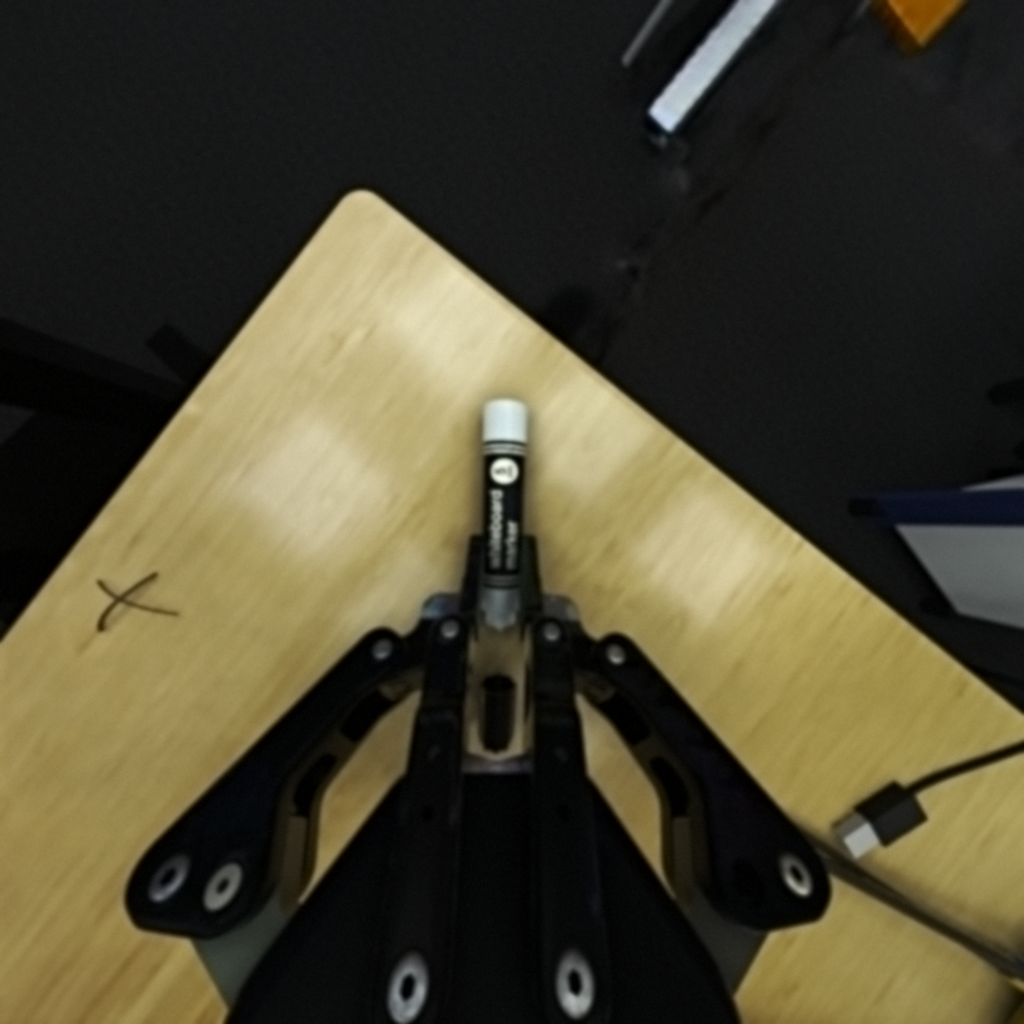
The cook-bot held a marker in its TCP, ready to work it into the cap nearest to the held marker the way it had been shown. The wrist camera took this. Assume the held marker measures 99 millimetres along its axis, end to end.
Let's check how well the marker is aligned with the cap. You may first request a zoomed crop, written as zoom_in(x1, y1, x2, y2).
zoom_in(370, 490, 610, 730)
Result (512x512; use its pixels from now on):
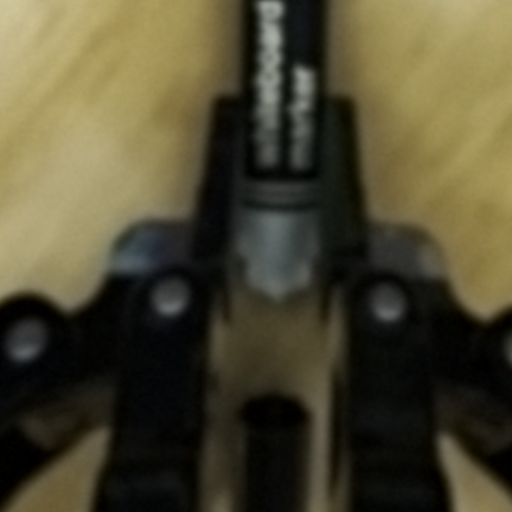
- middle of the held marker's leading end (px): (277, 299)
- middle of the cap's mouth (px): (273, 413)
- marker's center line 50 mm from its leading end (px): (283, 61)
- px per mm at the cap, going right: 4.8
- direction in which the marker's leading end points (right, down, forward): [-0.03, 1.00, 0.03]
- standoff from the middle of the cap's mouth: 23.2 mm
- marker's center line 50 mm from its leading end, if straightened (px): (286, 61)
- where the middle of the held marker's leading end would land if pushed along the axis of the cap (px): (272, 408)
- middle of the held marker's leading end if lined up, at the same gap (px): (277, 302)

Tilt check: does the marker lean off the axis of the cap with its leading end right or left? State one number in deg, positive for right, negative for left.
1

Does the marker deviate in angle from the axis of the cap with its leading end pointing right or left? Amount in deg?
right, 1°

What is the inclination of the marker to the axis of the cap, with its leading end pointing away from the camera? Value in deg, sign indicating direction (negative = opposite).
1
